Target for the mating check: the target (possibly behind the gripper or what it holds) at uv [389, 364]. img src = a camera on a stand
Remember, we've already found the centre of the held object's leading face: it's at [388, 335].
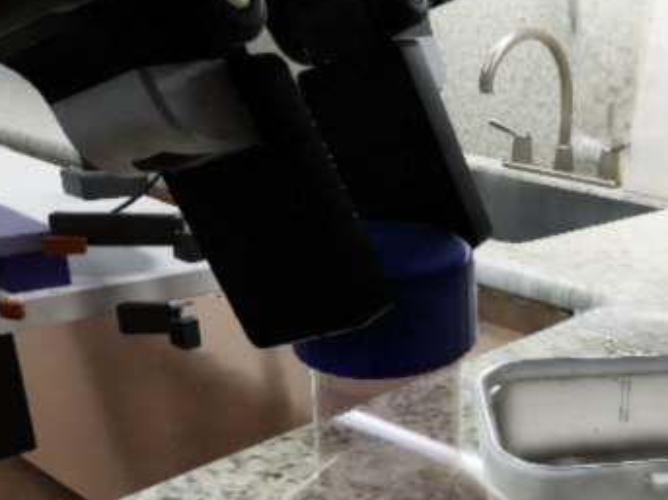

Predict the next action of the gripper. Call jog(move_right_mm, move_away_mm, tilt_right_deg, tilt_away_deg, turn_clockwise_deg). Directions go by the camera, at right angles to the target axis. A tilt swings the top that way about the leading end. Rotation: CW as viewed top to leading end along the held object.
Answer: jog(0.0, 0.3, 2, 6, 0)

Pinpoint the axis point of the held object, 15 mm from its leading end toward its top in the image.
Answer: [382, 256]

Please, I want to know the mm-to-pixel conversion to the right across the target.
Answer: 5.9

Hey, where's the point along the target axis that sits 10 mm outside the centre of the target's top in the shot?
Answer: [387, 312]

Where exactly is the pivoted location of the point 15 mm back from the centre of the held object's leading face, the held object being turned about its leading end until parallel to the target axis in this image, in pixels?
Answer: [385, 253]

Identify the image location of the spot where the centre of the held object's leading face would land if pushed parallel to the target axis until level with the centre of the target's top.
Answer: [389, 365]
